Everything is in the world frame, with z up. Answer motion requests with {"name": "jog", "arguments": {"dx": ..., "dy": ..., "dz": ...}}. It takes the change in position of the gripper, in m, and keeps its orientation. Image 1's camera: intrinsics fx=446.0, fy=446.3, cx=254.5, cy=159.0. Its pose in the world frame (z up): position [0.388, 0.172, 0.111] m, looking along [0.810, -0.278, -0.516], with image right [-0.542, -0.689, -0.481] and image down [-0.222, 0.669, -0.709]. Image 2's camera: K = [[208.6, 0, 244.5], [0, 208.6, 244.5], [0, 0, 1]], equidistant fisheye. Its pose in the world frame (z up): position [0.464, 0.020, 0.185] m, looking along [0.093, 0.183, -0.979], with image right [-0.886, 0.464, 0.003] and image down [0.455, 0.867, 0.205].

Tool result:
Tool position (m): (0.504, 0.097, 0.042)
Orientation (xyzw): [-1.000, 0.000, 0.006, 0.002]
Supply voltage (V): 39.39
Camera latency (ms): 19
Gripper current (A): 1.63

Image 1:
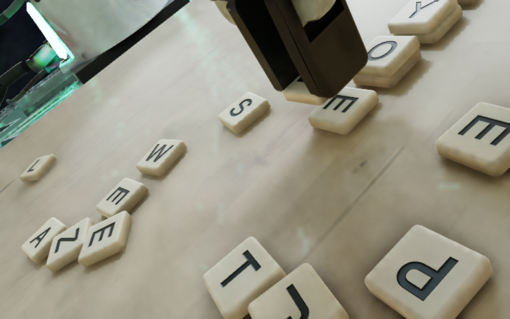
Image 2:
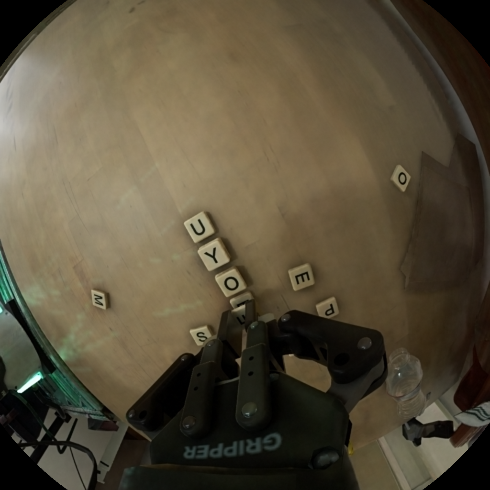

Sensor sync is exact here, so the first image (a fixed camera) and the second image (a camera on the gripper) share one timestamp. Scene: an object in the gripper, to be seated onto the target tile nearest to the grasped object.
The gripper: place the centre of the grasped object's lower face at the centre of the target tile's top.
{"name": "jog", "arguments": {"dx": -0.001, "dy": -0.003, "dz": -0.010}}

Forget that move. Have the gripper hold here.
{"name": "jog", "arguments": {"dx": 0.000, "dy": 0.000, "dz": 0.000}}

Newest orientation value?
[-1.000, 0.000, 0.006, 0.002]
